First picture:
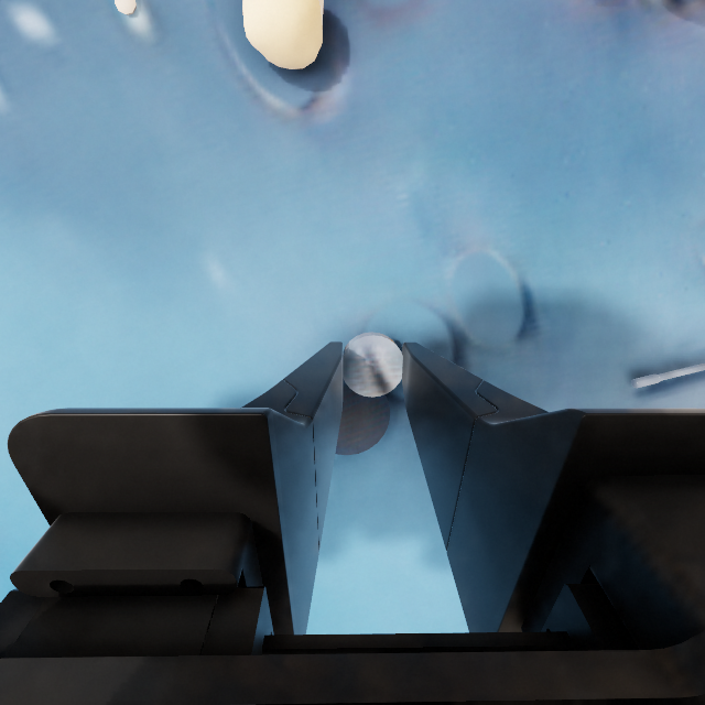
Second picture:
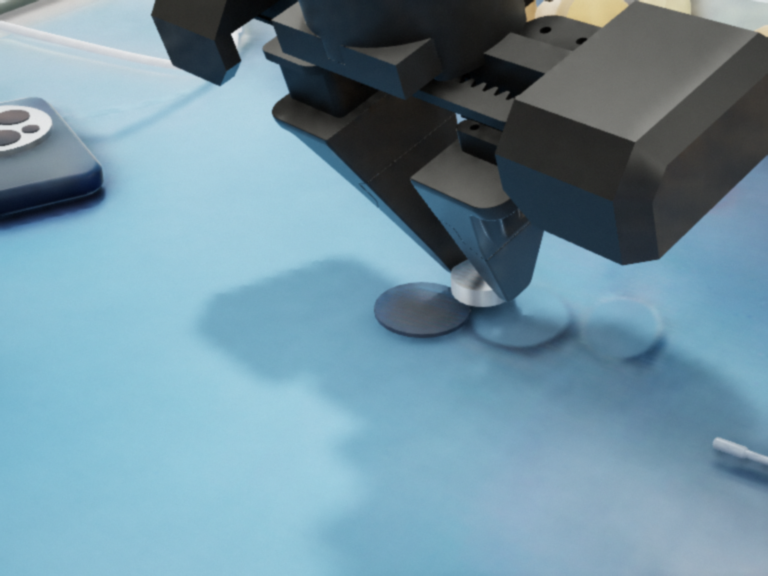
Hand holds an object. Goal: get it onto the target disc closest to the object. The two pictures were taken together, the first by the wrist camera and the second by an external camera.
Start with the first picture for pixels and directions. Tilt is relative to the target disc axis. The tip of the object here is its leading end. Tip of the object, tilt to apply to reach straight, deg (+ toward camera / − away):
-3°

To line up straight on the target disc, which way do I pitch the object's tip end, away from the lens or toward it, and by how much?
Away from the lens, 3°

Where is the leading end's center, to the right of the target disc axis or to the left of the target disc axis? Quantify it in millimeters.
11.2 mm right

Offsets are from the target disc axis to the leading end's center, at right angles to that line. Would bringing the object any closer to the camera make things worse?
Yes

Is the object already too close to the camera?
Yes
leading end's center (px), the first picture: x=371, y=362
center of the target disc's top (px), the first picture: x=346, y=414
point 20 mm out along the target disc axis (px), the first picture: x=348, y=439
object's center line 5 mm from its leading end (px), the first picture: x=372, y=366
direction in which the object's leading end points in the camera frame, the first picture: [-0.02, -0.23, 0.97]
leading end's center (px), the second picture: x=482, y=289
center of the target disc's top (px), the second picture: x=422, y=307
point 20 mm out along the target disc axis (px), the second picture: x=422, y=251
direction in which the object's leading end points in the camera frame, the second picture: [0.06, 0.84, 0.55]
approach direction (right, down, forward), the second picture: [0.01, 0.85, 0.53]
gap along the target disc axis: 2.1 mm
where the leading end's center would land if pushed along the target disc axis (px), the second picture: x=482, y=294
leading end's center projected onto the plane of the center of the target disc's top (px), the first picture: x=370, y=360
